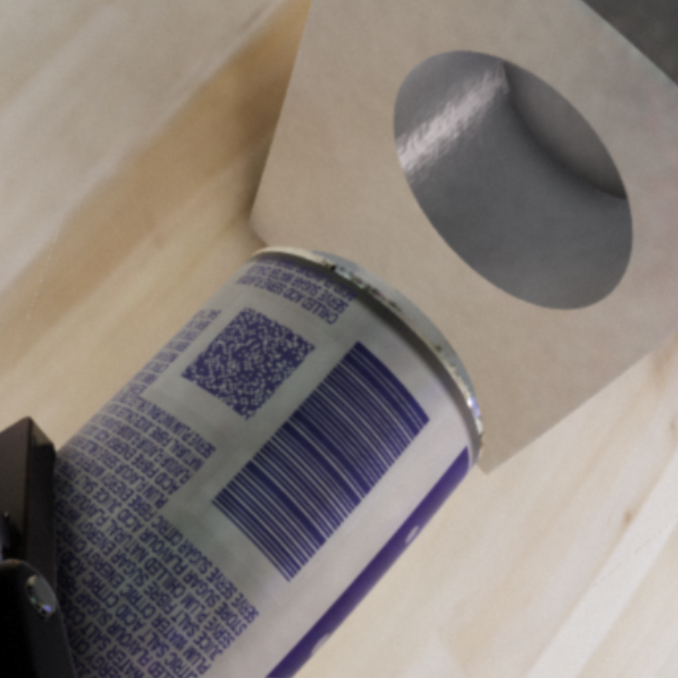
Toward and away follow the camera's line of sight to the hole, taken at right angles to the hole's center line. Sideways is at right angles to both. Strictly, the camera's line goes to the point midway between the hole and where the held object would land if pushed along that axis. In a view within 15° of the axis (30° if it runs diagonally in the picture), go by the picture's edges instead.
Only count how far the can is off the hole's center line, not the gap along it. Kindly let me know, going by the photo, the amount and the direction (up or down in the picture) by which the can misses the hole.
Down, 5 mm

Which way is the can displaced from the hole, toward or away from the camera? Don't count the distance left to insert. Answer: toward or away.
away

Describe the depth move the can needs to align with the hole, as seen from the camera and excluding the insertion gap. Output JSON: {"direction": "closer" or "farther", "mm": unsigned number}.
{"direction": "closer", "mm": 11}

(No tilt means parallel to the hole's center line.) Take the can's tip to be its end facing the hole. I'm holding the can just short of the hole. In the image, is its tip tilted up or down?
Up

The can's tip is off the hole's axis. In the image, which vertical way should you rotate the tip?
Down

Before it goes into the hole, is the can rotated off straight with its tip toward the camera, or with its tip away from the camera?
It's rotated with its tip toward the camera.
